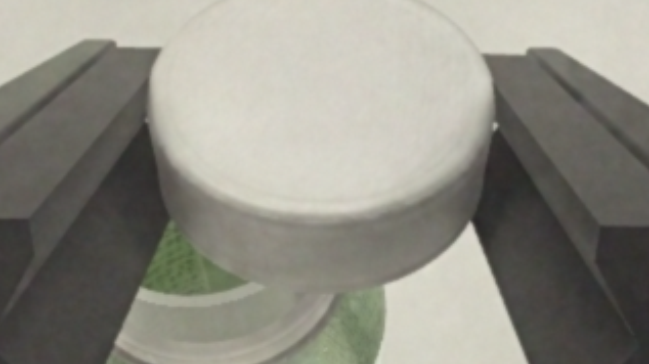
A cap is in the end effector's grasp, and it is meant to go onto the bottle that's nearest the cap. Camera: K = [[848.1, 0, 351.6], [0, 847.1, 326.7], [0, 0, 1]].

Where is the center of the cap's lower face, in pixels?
x=322, y=161

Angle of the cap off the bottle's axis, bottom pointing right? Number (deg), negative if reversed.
-1

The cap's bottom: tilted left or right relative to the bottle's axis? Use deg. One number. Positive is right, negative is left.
-1

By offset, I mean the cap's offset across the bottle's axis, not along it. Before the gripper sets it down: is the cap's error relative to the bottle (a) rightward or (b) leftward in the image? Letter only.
a

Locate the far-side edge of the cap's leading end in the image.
x=302, y=52

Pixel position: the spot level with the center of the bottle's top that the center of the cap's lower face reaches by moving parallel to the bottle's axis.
x=322, y=195

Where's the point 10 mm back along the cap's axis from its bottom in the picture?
x=322, y=101

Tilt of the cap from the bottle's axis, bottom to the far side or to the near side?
near side

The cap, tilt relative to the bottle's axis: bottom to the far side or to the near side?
near side

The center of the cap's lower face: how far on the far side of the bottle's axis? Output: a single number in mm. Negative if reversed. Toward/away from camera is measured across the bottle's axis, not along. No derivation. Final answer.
-3

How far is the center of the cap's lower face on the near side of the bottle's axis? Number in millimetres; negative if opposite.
3

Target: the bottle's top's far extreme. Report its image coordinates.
x=188, y=89

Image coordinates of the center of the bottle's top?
x=197, y=191

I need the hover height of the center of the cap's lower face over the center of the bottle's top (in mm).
8

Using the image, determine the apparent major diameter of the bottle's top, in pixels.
264

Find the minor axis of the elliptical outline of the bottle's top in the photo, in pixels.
216
